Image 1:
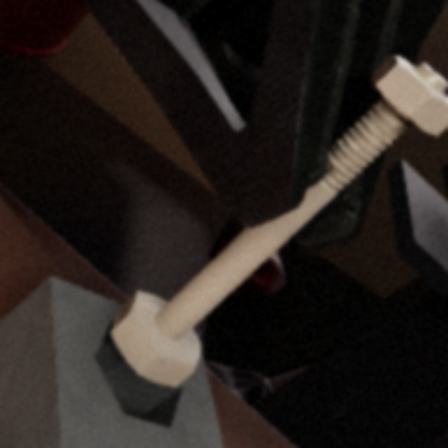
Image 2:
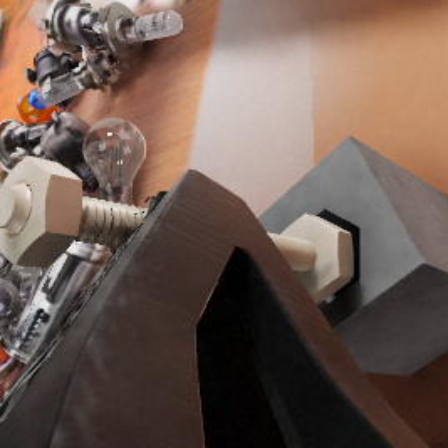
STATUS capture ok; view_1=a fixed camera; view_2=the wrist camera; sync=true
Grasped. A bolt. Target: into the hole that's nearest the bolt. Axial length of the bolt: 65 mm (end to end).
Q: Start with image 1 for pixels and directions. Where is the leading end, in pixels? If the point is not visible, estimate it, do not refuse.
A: (145, 348)

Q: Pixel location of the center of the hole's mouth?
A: (140, 373)

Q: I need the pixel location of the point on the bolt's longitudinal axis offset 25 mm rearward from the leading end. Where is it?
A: (240, 258)

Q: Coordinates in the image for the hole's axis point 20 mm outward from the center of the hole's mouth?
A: (218, 315)

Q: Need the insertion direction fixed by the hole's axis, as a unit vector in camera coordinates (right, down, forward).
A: [-0.60, 0.61, 0.51]

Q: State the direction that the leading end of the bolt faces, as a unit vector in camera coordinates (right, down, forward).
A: [-0.59, 0.69, 0.42]

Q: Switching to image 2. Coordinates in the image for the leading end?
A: (322, 258)

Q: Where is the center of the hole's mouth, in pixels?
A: (323, 256)

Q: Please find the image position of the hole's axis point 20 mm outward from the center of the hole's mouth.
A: (259, 235)

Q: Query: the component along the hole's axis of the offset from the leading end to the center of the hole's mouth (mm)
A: 3.7

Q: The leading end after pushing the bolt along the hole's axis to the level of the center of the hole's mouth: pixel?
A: (333, 262)

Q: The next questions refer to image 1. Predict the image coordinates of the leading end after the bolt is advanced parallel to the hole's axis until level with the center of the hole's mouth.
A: (131, 358)

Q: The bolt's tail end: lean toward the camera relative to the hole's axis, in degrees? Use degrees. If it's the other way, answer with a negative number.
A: -5

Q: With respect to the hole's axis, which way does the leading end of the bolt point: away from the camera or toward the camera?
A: toward
